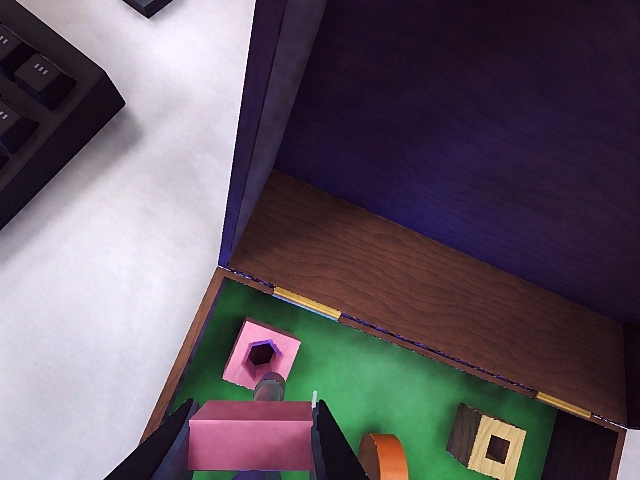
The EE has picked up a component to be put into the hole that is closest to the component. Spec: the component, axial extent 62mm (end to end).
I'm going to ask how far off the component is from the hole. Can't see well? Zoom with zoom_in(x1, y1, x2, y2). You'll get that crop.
zoom_in(220, 320, 340, 440)
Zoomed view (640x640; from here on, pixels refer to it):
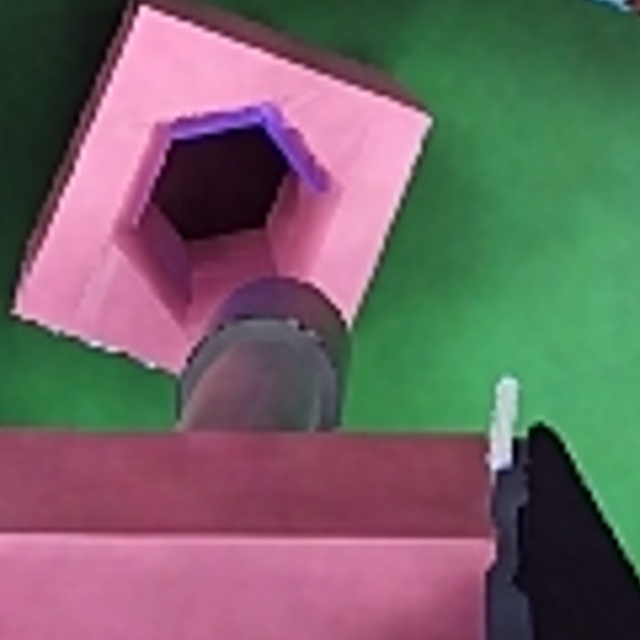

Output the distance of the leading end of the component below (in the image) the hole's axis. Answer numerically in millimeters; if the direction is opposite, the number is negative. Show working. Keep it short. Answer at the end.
Leading end at [276, 354], hole at [227, 213]
Gap along the axis ≈ 12.1 mm
Pushed straight in, it lands at [265, 314]
Its miss has a component of 102.6 px toward the bottom of the picture
Scale that way ≈ 12.73 px/mm
Offset = 102.6 / 12.73 = 8.1 mm
So: 8.1

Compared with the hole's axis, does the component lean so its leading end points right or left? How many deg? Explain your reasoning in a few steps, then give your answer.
Leading end at [276, 354]
50 mm back along its center line: [193, 579]
If it were straight, that would be at [347, 613]
The difference has a component of 153.5 px left
At about 19.84 px/mm, that's 153.5 / 19.84 = 7.7 mm
Its back end leans asin(7.7 / 50) = 9° that way, so its leading end points right
So: right, 9 degrees
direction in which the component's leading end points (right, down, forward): [-0.04, 0.16, 0.99]
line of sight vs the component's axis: 13 degrees
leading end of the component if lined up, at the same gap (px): [235, 245]
